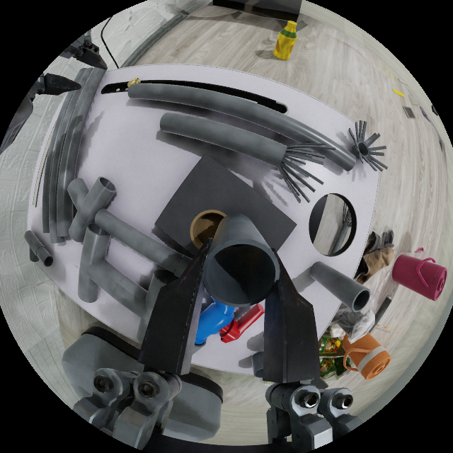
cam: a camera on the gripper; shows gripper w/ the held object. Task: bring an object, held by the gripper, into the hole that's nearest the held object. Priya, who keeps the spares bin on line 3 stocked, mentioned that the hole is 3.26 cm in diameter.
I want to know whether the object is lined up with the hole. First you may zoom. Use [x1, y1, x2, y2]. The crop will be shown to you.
[160, 190, 300, 330]
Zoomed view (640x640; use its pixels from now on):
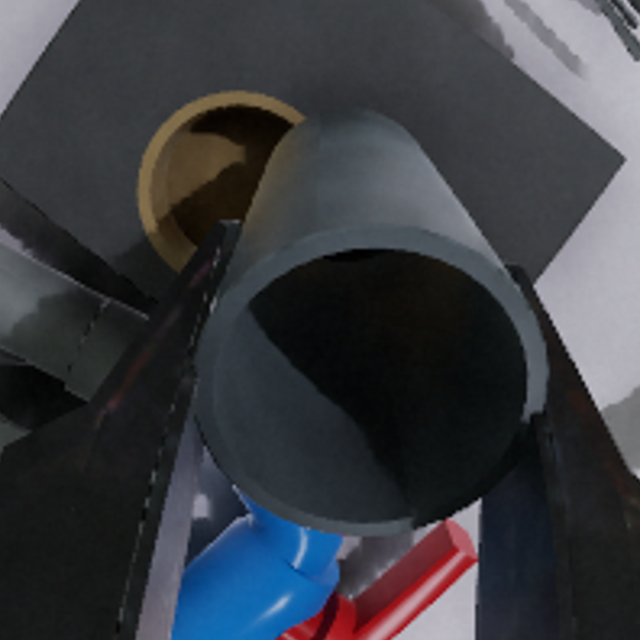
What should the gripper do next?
Swing the object's rear end 6 deg toward the top of the picture, pivoting on its leading end. Shift the object 19.8 mm to the left and 1.4 mm toward the bottom of the picture. Then guide it straight in.
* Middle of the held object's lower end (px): (347,191)
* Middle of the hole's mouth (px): (237,194)
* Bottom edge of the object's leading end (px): (346,271)
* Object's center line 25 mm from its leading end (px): (352,232)
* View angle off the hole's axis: 9 deg
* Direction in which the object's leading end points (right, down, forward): [0.03, -0.20, 0.98]
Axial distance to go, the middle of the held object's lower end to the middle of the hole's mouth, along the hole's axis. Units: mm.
Can't tell exactly when looking along the axis: about 0 to 14 mm. A side view would help.
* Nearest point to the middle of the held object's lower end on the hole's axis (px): (233,199)
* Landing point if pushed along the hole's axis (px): (346,186)
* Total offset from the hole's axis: 19.8 mm
